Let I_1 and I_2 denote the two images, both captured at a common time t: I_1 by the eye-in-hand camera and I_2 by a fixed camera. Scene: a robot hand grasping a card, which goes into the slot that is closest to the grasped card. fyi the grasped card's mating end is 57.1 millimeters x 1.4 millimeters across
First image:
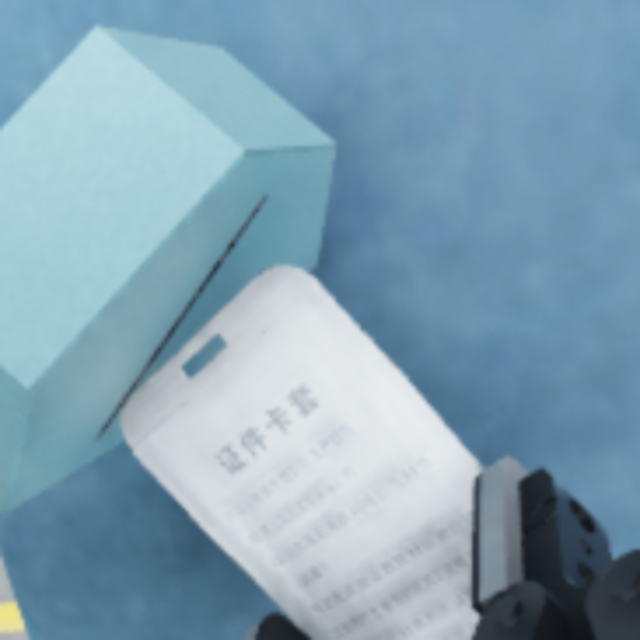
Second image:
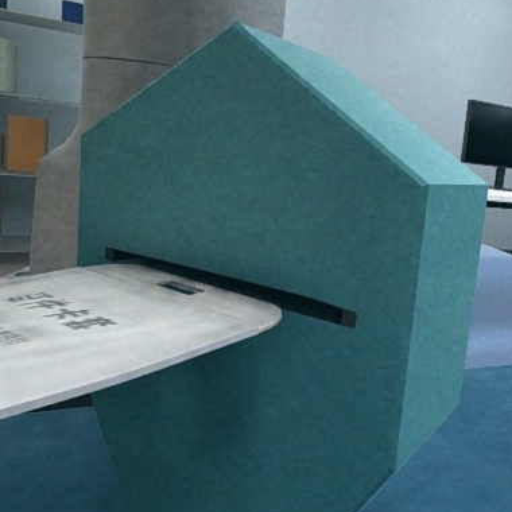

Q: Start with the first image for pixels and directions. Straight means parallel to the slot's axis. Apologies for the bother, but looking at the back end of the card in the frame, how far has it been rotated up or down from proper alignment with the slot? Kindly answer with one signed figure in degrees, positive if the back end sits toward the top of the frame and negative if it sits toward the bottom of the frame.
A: -6.4°

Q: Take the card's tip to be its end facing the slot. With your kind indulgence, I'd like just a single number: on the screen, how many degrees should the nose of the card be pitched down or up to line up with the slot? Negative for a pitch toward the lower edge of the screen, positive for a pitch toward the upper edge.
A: -6.4°

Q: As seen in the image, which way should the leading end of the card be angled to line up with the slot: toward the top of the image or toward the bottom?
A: bottom

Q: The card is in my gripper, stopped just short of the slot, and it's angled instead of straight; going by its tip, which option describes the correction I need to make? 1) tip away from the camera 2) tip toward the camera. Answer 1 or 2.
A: 1
